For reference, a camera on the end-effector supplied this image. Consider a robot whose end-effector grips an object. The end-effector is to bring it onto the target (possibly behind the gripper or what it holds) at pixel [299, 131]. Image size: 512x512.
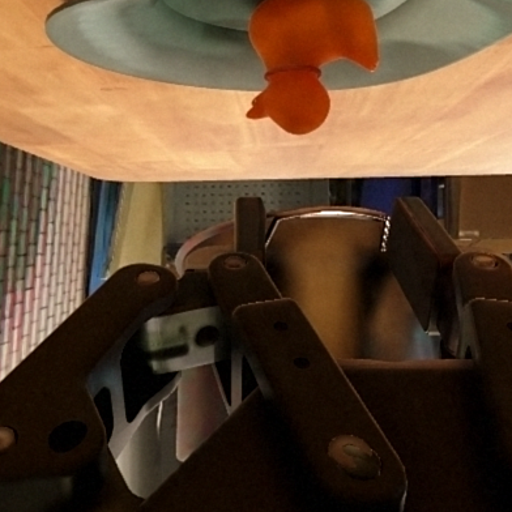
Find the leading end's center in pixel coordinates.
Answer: [303, 262]
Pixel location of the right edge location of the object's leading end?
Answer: [436, 256]
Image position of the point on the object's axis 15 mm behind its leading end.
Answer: [305, 301]
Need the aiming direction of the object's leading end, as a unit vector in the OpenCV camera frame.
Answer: [0.00, -0.89, 0.45]
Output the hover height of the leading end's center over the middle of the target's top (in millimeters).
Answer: 49.6 mm
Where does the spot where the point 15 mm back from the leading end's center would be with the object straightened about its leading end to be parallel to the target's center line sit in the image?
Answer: [304, 303]
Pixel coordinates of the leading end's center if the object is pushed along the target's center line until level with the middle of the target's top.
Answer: [300, 132]
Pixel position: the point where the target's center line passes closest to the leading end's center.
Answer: [302, 262]
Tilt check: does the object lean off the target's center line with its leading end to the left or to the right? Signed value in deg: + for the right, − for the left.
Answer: -2.4
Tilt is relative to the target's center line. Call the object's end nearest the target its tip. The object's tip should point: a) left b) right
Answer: b
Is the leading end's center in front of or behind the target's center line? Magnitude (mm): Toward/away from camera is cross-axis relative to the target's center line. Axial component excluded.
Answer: Can't tell exactly from this view: somewhere between 5.0 mm in front and 6.0 mm behind. I'd look again from closer, or from another side.
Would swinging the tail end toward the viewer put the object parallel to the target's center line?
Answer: no
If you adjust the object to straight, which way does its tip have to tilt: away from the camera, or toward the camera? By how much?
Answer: Toward the camera, 22.3 degrees
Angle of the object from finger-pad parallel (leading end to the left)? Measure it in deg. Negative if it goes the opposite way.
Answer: 0.2
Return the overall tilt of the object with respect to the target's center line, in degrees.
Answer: 22.4°
